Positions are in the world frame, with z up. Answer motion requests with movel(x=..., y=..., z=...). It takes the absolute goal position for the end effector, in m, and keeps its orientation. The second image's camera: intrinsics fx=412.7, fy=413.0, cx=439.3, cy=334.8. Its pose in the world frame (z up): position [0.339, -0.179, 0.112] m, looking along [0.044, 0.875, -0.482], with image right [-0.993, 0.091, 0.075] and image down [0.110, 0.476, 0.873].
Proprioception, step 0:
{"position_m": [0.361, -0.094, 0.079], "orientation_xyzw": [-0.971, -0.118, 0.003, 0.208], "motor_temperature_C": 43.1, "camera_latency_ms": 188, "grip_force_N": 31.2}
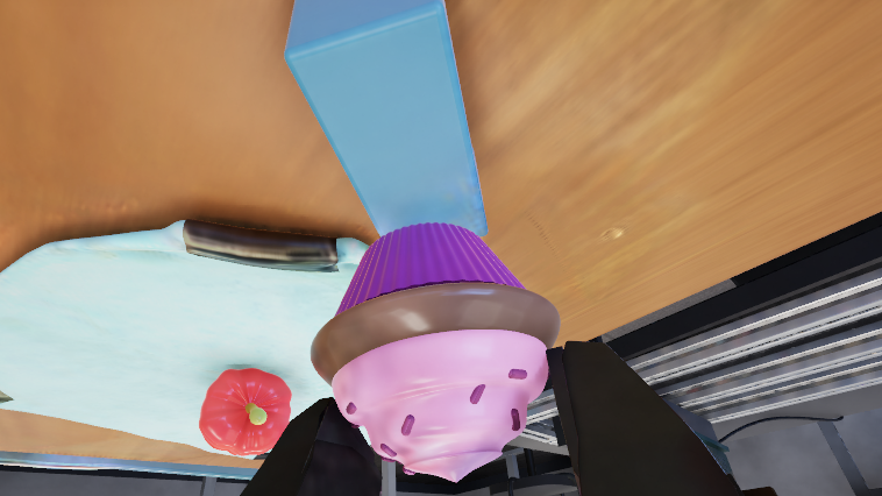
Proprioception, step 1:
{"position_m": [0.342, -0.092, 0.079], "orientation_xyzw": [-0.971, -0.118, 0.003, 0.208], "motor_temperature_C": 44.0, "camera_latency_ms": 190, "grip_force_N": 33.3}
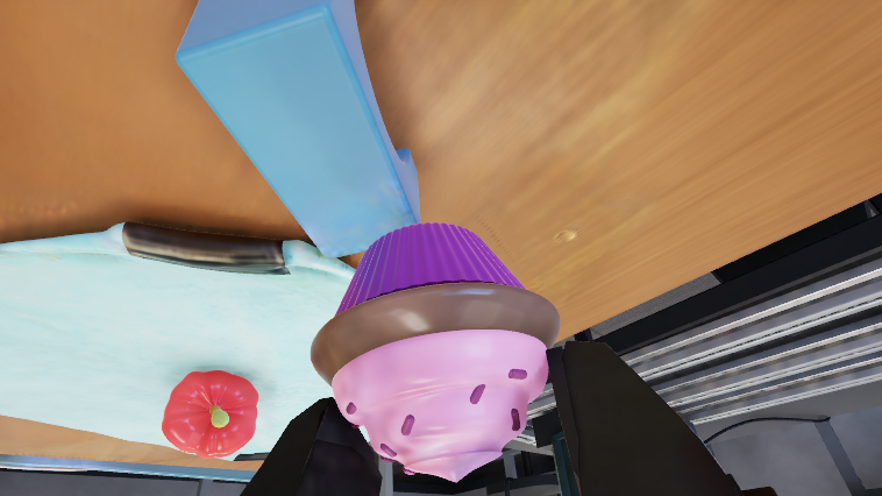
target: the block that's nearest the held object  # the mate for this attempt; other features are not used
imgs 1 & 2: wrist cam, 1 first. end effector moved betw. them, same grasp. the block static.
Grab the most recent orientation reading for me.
[-0.971, -0.118, 0.003, 0.208]
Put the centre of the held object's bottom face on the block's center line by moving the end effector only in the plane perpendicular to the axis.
movel(x=0.362, y=-0.107, z=0.079)
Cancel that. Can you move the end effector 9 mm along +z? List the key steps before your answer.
Now at [0.342, -0.092, 0.079]
Move by [0.000, 0.000, 0.009]
x: 0.342 + 0.000 = 0.342
y: -0.092 + 0.000 = -0.092
z: 0.079 + 0.009 = 0.088
So: movel(x=0.342, y=-0.092, z=0.088)
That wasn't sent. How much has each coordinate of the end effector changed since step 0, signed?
[-0.019, 0.002, 0.000]
